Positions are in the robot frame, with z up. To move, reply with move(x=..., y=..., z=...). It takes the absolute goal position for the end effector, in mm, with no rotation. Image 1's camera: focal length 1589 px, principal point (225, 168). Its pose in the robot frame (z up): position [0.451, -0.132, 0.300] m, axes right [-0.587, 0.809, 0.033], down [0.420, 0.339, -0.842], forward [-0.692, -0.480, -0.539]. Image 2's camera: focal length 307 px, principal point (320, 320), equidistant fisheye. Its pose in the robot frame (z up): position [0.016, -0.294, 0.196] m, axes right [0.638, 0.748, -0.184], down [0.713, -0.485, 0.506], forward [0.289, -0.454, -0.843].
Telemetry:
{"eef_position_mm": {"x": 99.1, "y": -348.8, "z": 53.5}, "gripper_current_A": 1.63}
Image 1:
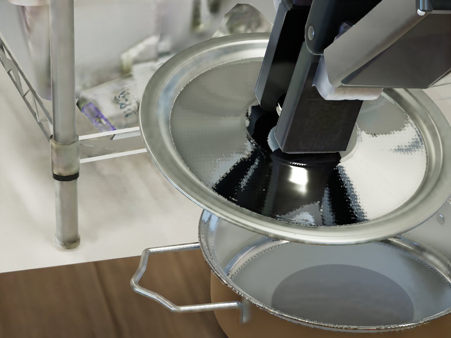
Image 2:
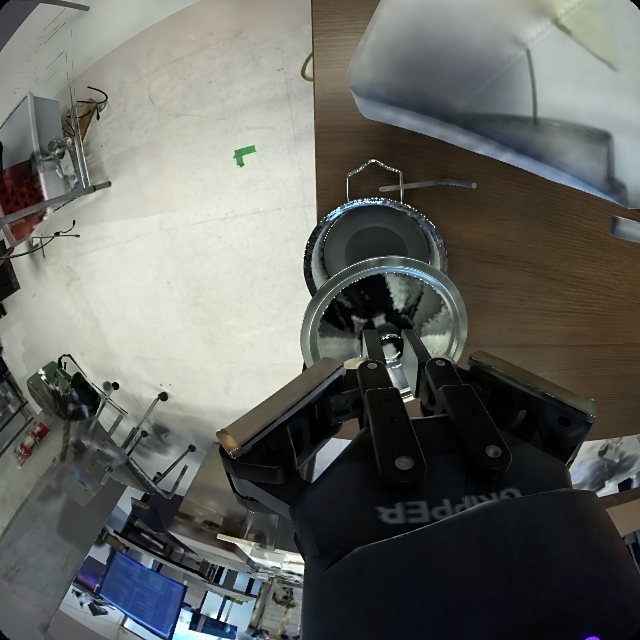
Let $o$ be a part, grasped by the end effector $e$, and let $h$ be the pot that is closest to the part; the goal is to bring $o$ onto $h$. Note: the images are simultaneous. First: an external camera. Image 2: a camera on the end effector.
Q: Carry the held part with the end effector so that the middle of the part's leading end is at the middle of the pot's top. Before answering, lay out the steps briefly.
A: Now at {"x": 99.1, "y": -348.8, "z": 53.5}
Move by {"x": -23.5, "y": 7.4, "z": -45.3}
x: 99.1 - 23.5 = 75.6
y: -348.8 + 7.4 = -341.4
z: 53.5 - 45.3 = 8.2
Final answer: move(x=75.6, y=-341.4, z=8.2)
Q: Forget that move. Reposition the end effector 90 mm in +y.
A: move(x=99.1, y=-258.8, z=53.5)
